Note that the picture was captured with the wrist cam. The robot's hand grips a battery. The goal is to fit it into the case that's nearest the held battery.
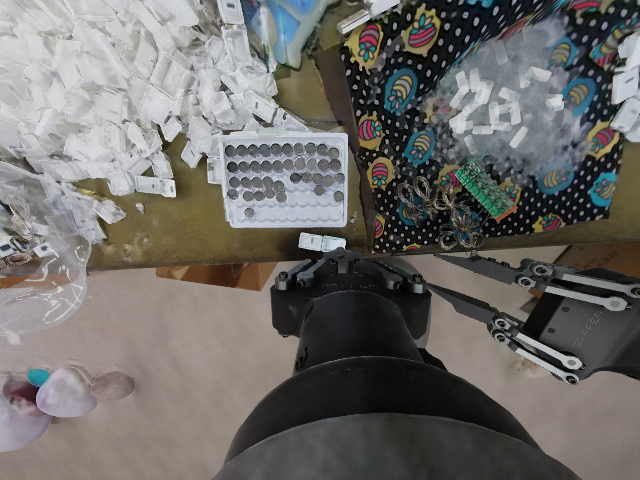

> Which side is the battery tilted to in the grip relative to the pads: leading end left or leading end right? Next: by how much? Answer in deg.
Hard to tell from this view: somewhere between 34° left and 51° right. A closer look or another angle would help.
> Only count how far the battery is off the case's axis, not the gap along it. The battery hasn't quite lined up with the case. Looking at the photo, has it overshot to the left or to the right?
It has overshot to the right.
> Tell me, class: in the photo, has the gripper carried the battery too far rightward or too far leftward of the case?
It has carried it too far rightward.
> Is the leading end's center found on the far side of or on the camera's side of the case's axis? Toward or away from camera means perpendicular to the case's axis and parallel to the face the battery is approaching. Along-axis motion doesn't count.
far side
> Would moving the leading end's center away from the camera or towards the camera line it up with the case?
towards
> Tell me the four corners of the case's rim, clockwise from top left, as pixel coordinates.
(324,238), (344,241), (342,253), (322,250)
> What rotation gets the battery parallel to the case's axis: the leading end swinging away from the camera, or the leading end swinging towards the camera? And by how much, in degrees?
Can't tell exactly from this view: somewhere between 16° towards and 66° away. A closer look or another angle would help.
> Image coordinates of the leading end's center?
(340,250)
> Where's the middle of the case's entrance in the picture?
(333,246)
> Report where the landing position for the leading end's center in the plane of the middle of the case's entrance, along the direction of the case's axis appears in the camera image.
(339,247)
